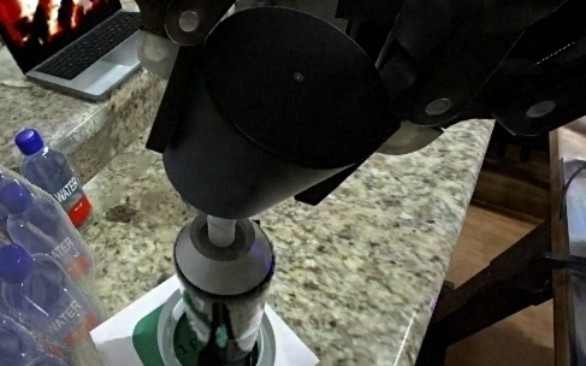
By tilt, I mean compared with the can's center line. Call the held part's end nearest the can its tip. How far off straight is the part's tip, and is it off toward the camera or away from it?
18.7°, away from the camera

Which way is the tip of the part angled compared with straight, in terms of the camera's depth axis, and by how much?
Away from the camera, 18.7°

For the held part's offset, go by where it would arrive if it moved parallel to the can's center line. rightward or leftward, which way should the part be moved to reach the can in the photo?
leftward

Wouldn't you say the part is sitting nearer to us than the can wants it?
No

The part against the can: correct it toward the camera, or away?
toward the camera

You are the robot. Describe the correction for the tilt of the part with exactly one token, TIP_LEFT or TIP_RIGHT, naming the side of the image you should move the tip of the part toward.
TIP_RIGHT
